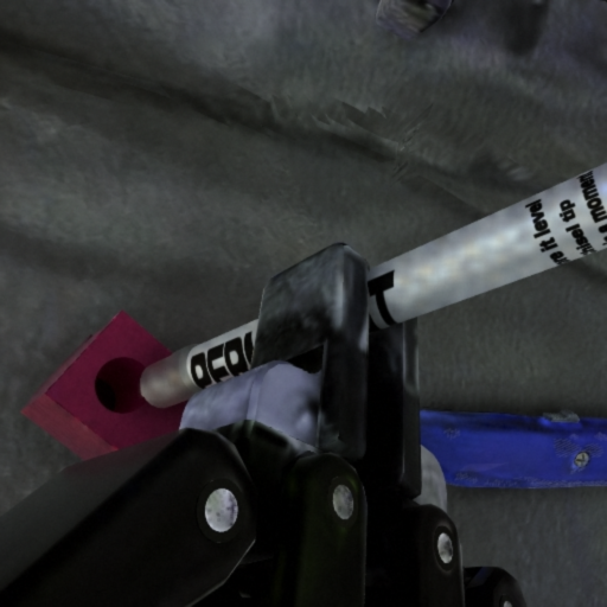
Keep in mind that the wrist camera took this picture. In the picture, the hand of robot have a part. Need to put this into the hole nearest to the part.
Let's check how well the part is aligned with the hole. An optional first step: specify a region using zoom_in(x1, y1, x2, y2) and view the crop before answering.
zoom_in(70, 300, 280, 510)
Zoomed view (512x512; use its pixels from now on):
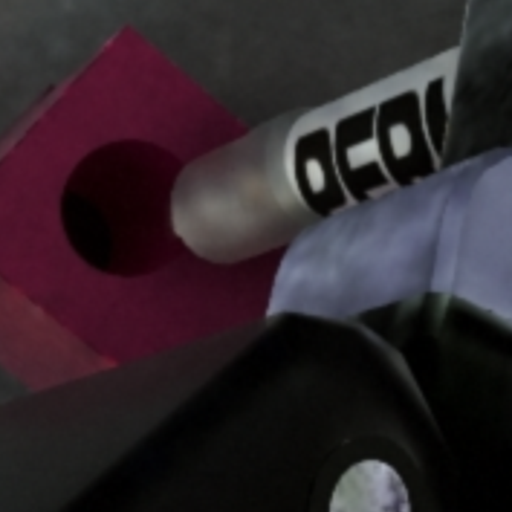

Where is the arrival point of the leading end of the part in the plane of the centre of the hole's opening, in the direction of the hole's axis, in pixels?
[179, 225]

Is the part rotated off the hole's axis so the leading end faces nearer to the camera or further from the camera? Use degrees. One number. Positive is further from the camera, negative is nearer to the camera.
-16

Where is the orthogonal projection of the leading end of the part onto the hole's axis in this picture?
[131, 207]

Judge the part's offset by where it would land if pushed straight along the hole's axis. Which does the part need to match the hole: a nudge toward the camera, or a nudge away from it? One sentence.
It needs a nudge toward the camera.

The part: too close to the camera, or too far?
Too far

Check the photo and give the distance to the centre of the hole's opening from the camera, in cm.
15.1 cm

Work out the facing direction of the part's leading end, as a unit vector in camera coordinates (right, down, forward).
[-0.73, 0.32, 0.60]

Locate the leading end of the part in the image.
[179, 225]

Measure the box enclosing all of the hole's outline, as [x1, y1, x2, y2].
[60, 139, 199, 276]
